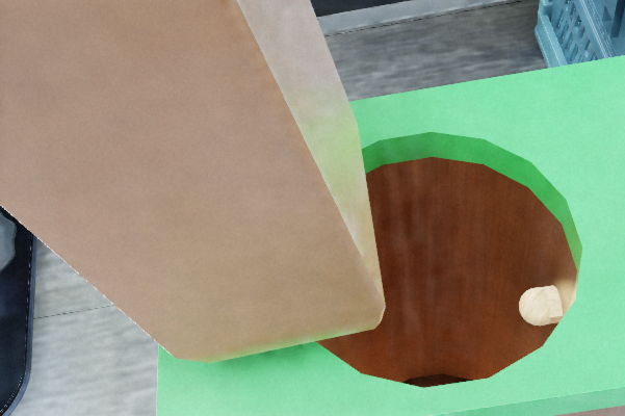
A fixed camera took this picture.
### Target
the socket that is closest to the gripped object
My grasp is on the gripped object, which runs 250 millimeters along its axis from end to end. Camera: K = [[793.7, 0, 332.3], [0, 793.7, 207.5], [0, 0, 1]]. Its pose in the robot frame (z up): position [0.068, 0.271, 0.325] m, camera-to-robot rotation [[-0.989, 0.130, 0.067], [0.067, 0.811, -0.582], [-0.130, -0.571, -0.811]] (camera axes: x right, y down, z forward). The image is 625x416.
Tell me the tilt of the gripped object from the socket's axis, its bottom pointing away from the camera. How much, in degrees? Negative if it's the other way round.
1
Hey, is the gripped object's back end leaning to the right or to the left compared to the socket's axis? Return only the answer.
Left
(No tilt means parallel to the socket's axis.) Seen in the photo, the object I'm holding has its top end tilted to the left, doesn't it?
Yes
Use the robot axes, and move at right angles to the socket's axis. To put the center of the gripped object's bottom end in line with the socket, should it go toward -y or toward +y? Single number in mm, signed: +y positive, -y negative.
-6.5
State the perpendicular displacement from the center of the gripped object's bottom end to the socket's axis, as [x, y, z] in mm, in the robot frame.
[-30.3, -6.5, 0.0]
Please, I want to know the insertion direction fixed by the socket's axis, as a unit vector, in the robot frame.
[0.00, 0.00, -1.00]
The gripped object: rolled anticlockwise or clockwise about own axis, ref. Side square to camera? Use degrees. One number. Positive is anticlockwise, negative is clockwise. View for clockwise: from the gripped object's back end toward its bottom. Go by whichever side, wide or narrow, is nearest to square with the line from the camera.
-24
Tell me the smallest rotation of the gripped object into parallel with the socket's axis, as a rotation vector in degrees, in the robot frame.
[2, -8, 0]
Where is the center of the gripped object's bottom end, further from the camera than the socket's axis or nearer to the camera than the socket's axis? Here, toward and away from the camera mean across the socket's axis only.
Nearer
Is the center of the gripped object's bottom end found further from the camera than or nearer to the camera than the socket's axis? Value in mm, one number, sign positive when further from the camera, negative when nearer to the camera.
-4.1
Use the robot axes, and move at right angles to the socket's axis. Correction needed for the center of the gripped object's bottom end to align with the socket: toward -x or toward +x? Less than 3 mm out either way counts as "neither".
-x
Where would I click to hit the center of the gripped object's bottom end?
(286, 260)
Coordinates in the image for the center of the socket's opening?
(427, 246)
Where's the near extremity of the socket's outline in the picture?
(463, 385)
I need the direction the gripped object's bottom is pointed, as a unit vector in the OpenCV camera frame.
[0.26, 0.52, 0.81]
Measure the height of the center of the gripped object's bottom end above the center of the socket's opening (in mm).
12.0
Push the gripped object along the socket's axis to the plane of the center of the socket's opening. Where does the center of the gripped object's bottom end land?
(296, 287)
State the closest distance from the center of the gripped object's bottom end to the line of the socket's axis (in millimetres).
30.9
